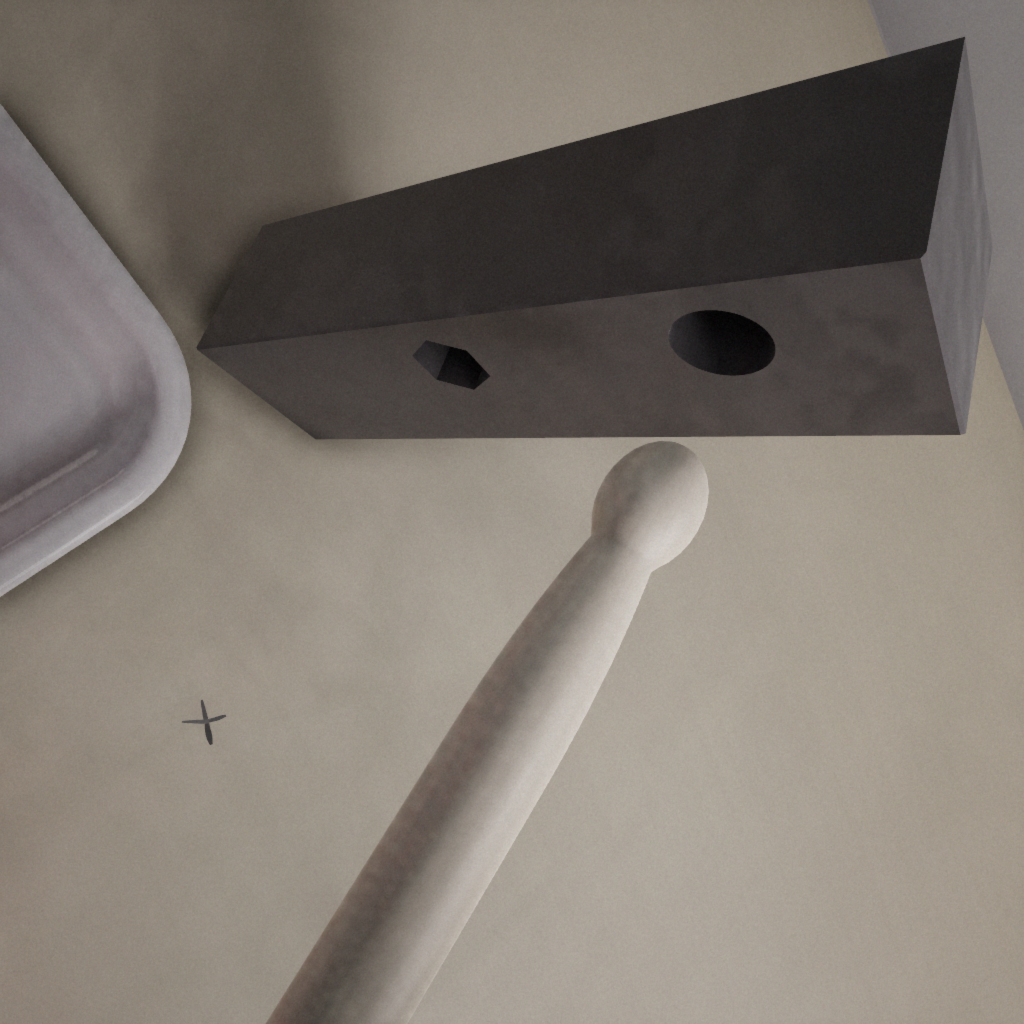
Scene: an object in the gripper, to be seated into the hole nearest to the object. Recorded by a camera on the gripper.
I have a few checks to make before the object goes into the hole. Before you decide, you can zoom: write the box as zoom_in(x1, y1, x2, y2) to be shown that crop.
zoom_in(390, 270, 980, 860)
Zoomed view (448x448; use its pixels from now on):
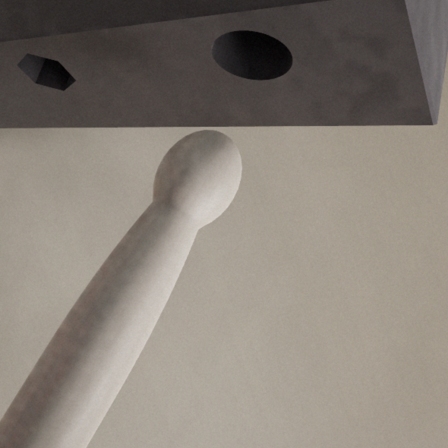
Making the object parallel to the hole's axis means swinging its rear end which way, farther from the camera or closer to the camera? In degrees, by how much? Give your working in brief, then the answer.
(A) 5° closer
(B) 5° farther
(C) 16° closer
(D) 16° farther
If it were straight, the object would be seen about 62° from end-on
It's seen about 67° from end-on
Its rear end leans 67 - 62 = 5° farther from the camera, so its leading end points closer to the camera
Final answer: A
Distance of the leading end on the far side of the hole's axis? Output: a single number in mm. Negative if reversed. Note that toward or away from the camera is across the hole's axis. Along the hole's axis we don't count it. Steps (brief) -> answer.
Leading end at x=223, y=136, hole at x=251, y=56
Gap along the axis ≈ 16.6 mm
Pushed straight in, it lands at x=243, y=62
Its miss has a component of 7.6 px farther from the camera
Scale that way ≈ 3.05 px/mm
Offset = 7.6 / 3.05 = 2.5 mm
Final answer: +2.5
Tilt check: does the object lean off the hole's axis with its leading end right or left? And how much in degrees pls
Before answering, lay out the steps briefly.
Leading end at x=223, y=136
50 mm back along its center line: x=78, y=374
If it were straight, that would be at x=146, y=408
The difference has a component of 76.5 px left
At about 6.18 px/mm, that's 76.5 / 6.18 = 12.4 mm
Its rear end leans asin(12.4 / 50) = 14° that way, so its leading end points right
Final answer: right, 14°
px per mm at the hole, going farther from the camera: 3.1
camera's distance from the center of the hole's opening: 12.4 cm
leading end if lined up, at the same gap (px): x=230, y=131
